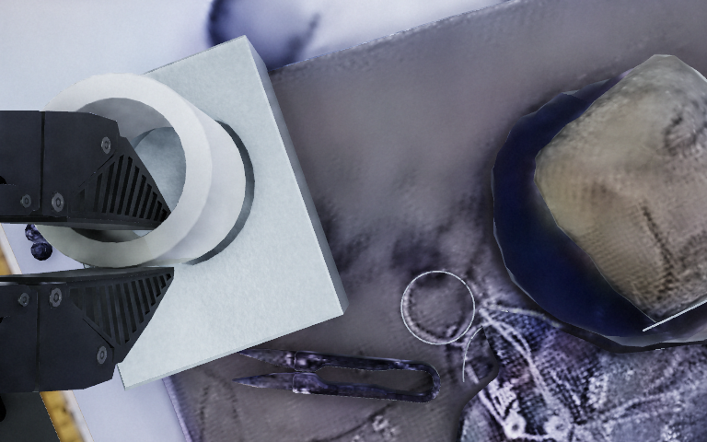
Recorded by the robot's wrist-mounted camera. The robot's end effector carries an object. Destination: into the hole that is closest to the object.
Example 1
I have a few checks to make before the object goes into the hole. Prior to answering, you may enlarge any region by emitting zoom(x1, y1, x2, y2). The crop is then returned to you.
zoom(10, 10, 310, 310)
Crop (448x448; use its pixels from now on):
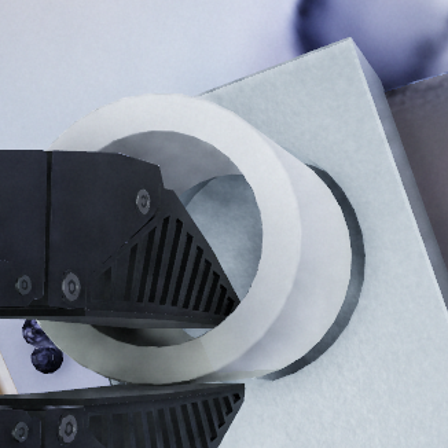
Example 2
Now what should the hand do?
It's lined up and straight, so slide it straight in.
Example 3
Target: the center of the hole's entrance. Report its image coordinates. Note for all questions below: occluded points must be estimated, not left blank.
(244, 262)
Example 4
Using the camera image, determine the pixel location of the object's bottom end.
(234, 260)
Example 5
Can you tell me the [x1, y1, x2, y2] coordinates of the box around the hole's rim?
[126, 141, 364, 383]
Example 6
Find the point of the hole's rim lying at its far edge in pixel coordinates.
(129, 233)
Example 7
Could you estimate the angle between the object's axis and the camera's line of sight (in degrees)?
22
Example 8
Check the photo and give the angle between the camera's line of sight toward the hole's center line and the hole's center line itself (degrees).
21
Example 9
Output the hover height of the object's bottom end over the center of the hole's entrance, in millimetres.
7.5
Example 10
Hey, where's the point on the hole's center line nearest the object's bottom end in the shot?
(234, 259)
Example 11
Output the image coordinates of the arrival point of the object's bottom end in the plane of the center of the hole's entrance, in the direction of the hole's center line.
(244, 262)
